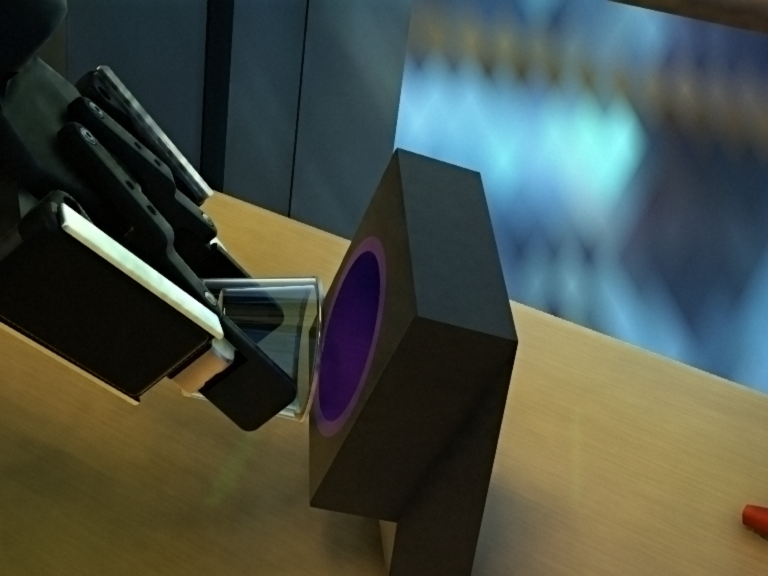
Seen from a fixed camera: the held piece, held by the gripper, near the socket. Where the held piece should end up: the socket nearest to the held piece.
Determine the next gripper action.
Swing the held piece's back end 7.4° toward the top of the picture and 4.1° to the near side, pivoting on its leading end. Move the held piece 7 mm toward the top of the picture and 25 mm to the near side. Then slide it straight in.
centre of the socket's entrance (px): (347, 335)
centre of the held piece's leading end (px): (309, 348)
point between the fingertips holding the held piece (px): (273, 372)
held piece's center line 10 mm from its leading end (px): (280, 345)
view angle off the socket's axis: 74.7°
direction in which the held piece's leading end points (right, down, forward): [0.97, 0.11, 0.23]
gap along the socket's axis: 5 mm
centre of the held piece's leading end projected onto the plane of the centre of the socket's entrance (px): (323, 351)
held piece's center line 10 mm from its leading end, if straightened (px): (281, 342)
